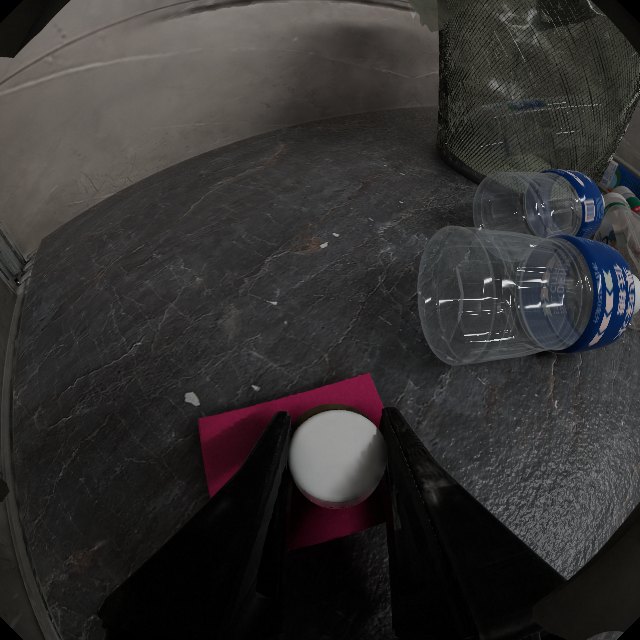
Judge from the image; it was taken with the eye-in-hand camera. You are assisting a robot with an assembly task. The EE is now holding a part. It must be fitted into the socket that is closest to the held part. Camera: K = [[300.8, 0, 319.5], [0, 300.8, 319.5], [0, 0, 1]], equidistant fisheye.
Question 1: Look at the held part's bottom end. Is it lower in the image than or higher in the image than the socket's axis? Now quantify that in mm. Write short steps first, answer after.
Lower end at [337, 466], socket at [333, 448]
Gap along the axis ≈ 7.8 mm
Pushed straight in, it lands at [337, 469]
Its miss has a component of 21.2 px toward the bottom of the picture
Scale that way ≈ 2.62 px/mm
Offset = 21.2 / 2.62 = 8.1 mm
So: lower, 8.1 mm

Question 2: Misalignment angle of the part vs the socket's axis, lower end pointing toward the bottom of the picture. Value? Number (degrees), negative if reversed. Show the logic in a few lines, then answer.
Lower end at [337, 466]
10 mm back along its center line: [337, 458]
If it were straight, that would be at [337, 461]
The difference has a component of 3.1 px toward the top of the picture
At about 3.12 px/mm, that's 3.1 / 3.12 = 1.0 mm
Its rear end leans asin(1.0 / 10) = 6° that way, so its lower end points toward the bottom of the picture
So: +6

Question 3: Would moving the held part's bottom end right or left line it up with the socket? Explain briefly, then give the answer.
Lower end at [337, 466], socket at [333, 448]
Gap along the axis ≈ 7.8 mm
Pushed straight in, it lands at [337, 469]
Its miss has a component of 3.8 px right
Scale that way ≈ 2.76 px/mm
Offset = 3.8 / 2.76 = 1.4 mm
So: left
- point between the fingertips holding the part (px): [336, 426]
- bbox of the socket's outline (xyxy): [290, 409, 375, 490]
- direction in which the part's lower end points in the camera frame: [0.04, 0.67, 0.74]
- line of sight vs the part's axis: 14°
